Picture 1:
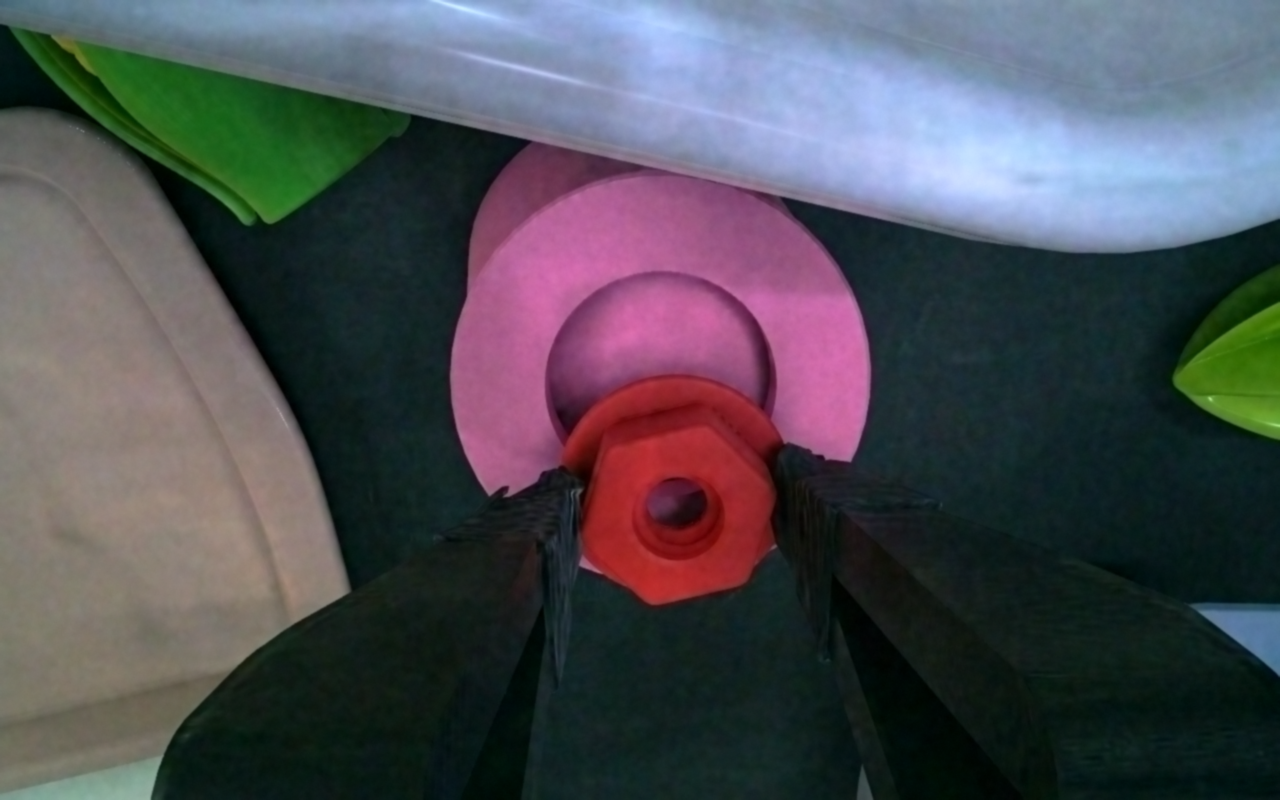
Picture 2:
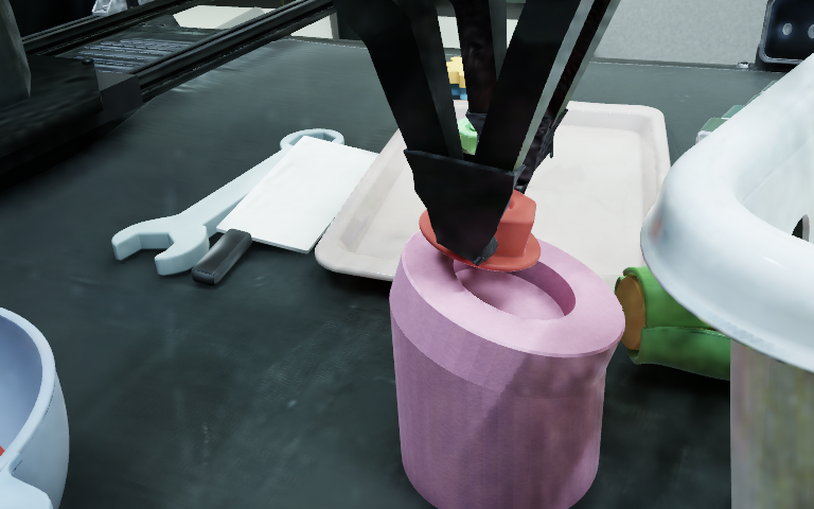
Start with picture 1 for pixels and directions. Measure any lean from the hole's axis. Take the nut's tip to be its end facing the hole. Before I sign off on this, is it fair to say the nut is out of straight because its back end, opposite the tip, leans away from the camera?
Yes
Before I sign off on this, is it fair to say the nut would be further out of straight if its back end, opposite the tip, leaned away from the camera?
Yes
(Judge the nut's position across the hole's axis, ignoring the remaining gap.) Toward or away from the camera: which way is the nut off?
Away from the camera
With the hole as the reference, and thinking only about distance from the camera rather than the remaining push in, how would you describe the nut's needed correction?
Closer to the camera
